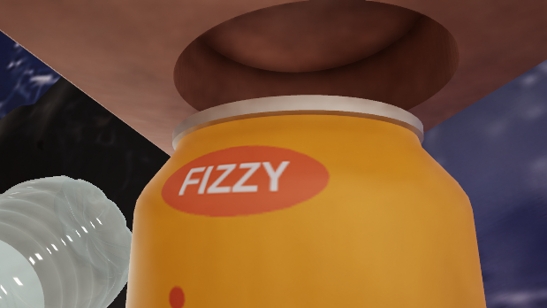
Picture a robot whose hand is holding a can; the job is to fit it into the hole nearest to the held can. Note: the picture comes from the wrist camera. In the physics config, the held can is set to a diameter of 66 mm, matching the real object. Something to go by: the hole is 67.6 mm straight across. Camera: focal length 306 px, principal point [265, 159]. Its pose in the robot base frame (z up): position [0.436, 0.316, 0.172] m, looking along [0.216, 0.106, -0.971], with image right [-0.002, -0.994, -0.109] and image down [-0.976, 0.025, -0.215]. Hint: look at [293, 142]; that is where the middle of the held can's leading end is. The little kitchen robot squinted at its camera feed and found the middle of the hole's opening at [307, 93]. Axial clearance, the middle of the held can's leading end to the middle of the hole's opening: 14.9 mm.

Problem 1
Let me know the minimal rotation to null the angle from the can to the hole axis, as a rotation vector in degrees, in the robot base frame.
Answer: [0, 0, 0]

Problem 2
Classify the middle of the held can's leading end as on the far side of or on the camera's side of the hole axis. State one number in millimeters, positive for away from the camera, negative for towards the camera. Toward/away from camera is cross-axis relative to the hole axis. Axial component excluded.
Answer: -6.0

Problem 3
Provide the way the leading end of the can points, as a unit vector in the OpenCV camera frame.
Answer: [0.00, -0.98, 0.21]

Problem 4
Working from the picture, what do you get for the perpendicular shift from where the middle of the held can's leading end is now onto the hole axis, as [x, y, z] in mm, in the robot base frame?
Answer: [0.0, -4.0, -5.9]

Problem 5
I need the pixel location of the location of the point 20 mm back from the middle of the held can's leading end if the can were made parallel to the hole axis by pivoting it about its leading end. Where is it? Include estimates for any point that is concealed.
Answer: [295, 230]

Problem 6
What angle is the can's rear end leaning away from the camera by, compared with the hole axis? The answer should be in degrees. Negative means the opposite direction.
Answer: 0

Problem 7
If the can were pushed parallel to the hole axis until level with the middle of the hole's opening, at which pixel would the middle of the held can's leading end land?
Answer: [292, 83]

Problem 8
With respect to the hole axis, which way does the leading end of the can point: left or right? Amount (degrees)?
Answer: 0 degrees

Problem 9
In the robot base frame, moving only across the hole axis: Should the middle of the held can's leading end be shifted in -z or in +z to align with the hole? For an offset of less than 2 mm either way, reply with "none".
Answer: -z

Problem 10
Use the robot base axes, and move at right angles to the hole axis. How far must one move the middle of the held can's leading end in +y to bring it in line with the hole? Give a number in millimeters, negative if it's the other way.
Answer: -4.0

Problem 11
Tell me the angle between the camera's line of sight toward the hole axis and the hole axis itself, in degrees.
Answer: 66 degrees
